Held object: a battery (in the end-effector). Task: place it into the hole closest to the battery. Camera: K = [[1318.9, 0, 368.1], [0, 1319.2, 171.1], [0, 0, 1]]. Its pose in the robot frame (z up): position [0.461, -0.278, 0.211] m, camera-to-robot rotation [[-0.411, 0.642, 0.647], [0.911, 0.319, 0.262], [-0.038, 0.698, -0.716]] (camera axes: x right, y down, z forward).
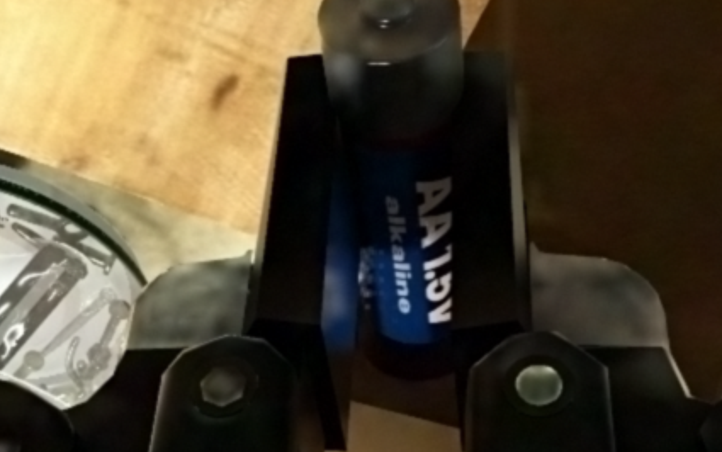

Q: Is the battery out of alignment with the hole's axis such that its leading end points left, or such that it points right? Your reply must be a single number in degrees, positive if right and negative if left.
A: -3
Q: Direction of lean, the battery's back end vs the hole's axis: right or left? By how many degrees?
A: 3° right
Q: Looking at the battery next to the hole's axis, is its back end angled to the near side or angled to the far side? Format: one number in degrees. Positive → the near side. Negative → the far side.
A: 6
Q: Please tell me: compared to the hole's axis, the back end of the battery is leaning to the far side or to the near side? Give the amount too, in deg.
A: 6° to the near side
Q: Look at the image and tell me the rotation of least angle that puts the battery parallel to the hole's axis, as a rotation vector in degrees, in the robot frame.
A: [3, -5, 4]
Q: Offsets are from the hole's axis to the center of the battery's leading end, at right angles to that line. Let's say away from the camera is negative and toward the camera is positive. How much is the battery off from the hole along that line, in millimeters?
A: -1.8 mm
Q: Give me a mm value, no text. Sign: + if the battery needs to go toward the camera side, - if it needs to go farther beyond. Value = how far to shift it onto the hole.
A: 1.8
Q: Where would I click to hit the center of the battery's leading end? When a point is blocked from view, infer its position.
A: (418, 298)
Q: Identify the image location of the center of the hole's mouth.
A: (423, 327)
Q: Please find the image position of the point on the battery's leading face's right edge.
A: (473, 290)
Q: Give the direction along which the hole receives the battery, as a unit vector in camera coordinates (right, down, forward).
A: [0.15, 0.71, 0.69]
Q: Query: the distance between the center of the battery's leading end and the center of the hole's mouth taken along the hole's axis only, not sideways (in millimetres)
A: 3.5
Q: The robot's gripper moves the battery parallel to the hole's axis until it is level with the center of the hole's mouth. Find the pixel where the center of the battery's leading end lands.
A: (421, 316)
